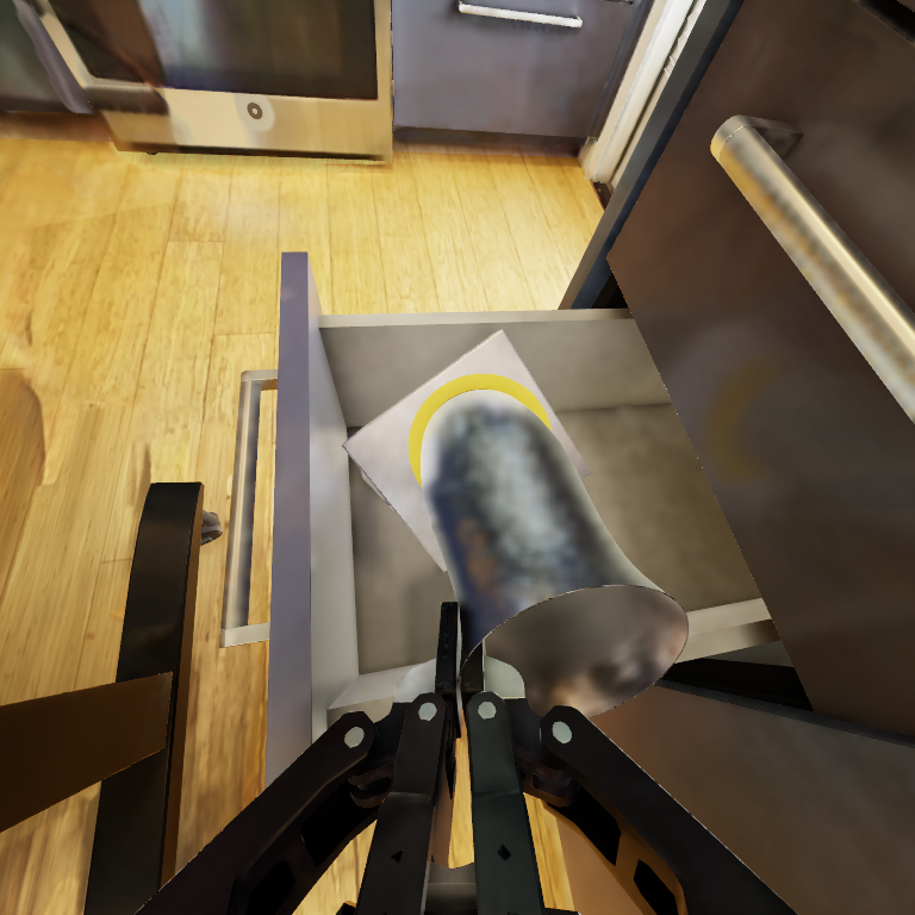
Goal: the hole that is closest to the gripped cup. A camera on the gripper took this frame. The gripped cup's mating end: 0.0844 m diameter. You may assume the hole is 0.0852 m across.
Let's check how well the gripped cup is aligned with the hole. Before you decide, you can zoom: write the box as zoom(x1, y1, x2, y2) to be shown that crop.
zoom(180, 190, 700, 710)
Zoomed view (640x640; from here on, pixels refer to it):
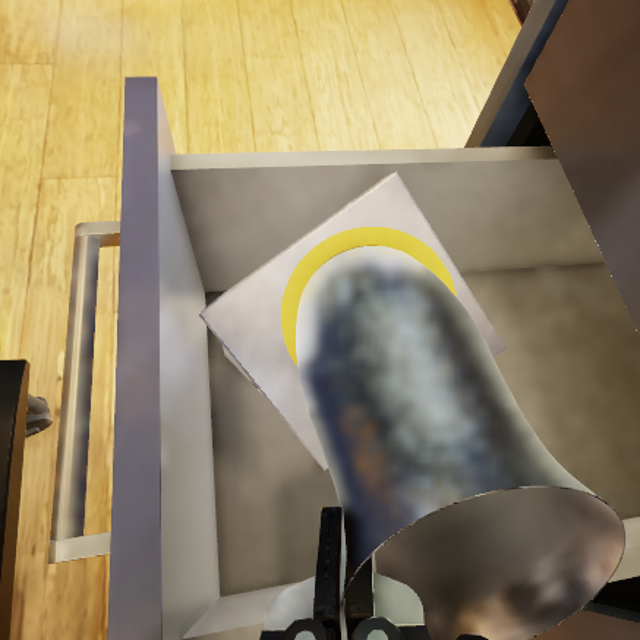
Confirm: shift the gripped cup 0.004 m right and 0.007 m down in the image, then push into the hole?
No. Tilt the gripped cup's rear end 5° left and 17° up in the image, pivoting on its leading end. Then make that move, and guide it straight in.
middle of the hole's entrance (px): (370, 317)
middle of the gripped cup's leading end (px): (367, 311)
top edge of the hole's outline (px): (371, 245)
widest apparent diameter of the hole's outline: 143 px
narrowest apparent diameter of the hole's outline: 137 px
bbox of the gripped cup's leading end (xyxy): [298, 245, 434, 368]
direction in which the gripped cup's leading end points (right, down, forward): [-0.15, -0.51, 0.85]
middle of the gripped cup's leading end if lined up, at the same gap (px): (373, 322)
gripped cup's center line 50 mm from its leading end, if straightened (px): (381, 333)
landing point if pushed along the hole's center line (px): (364, 306)
